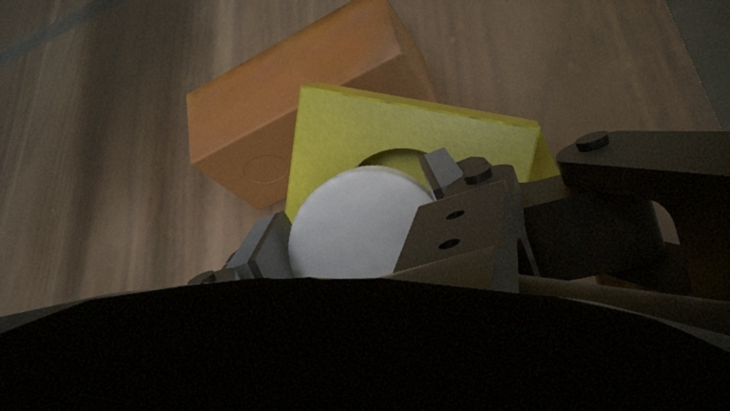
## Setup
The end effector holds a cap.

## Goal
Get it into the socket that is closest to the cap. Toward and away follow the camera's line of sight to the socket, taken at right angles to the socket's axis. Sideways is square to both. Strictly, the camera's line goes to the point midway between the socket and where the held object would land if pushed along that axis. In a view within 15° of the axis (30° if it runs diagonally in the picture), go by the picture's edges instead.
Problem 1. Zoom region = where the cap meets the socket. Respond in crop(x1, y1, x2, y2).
crop(210, 60, 510, 360)
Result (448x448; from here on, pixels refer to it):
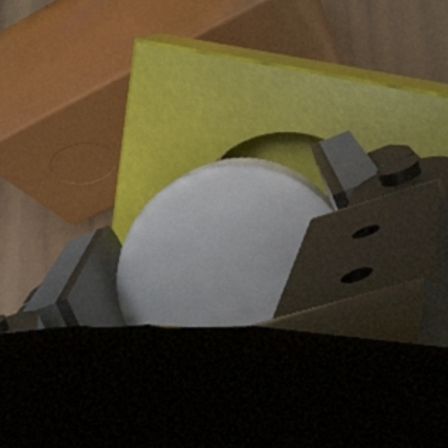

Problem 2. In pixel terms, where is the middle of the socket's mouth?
[288, 234]

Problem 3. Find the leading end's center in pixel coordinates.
[243, 266]

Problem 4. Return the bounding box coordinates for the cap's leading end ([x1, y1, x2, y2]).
[136, 157, 352, 371]

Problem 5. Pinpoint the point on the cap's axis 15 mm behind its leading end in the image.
[238, 282]

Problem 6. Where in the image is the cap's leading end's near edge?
[299, 172]

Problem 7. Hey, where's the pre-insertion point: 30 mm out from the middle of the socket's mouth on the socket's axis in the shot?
[263, 279]

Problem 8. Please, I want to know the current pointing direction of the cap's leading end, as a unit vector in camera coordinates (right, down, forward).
[0.07, -0.11, 0.99]

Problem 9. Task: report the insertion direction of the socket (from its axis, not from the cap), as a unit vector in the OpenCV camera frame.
[0.21, -0.24, 0.95]

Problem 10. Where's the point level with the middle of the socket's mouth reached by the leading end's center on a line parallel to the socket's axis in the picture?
[276, 215]

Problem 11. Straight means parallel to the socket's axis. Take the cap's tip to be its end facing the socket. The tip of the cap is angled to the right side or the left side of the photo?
It is angled to the left side.

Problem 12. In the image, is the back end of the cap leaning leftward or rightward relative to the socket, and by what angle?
Rightward, 3°

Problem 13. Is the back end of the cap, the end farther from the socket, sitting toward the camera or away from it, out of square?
Toward the camera

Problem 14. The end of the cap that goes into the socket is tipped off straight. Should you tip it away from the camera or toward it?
toward

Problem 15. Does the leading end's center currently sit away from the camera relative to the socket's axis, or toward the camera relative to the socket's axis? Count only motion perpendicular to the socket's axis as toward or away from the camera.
Toward
